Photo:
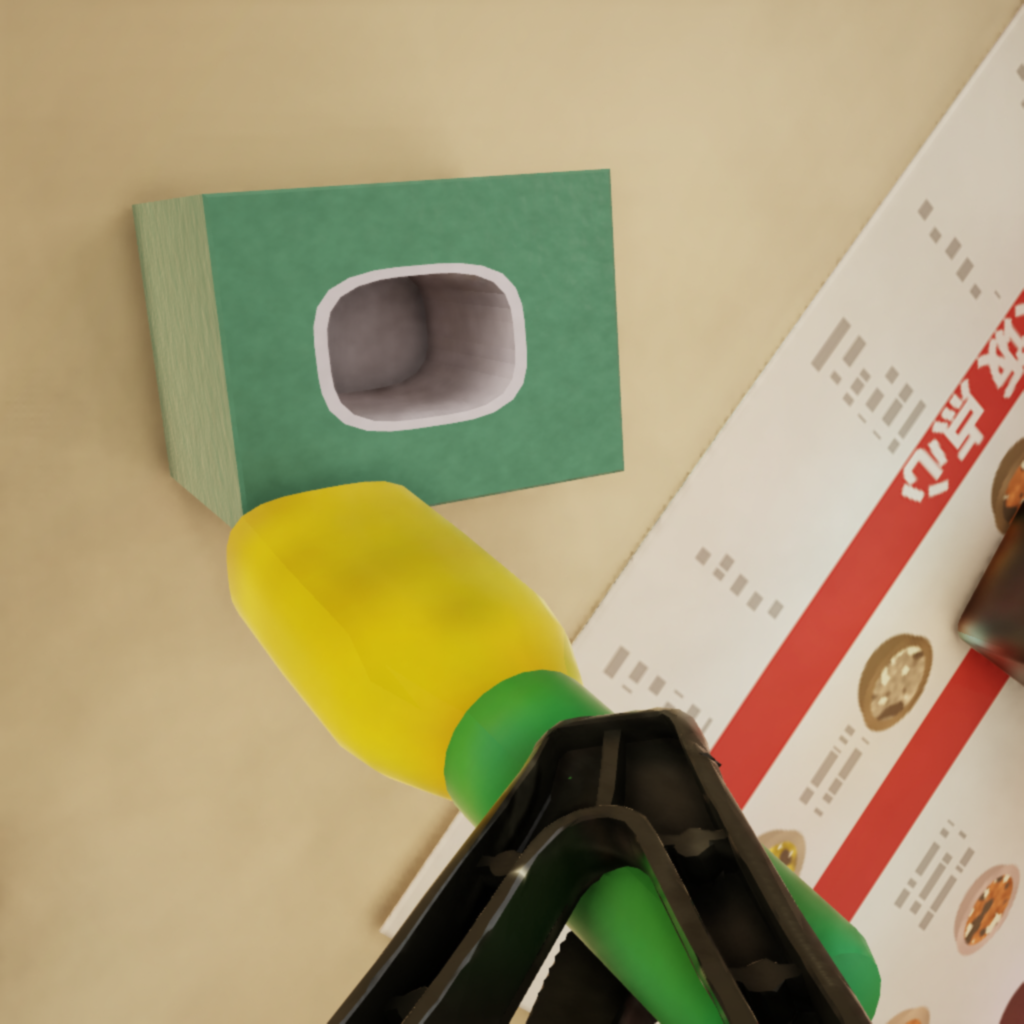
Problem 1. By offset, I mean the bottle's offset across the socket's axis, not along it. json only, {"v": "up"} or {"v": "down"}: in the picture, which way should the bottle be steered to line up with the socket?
{"v": "up"}
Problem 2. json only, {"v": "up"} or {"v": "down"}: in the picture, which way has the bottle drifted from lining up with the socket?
{"v": "down"}
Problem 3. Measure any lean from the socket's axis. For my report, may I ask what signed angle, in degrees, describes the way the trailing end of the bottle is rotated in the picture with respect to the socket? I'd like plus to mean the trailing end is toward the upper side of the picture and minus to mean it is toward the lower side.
-8°
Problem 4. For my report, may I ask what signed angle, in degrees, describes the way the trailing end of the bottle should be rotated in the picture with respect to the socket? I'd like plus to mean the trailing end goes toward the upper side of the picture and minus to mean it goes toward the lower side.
+8°
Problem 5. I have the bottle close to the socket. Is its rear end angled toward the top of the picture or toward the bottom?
Bottom
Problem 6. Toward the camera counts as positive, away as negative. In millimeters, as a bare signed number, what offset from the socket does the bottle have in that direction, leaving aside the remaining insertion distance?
10.1
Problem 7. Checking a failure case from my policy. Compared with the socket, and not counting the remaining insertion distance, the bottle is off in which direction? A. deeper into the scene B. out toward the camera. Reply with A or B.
B
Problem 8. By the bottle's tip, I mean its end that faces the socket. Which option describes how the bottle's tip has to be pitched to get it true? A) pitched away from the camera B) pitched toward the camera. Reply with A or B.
A
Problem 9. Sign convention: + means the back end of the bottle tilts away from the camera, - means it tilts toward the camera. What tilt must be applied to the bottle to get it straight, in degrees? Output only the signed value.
-8
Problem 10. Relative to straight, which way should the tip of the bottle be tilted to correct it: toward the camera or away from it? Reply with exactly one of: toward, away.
away
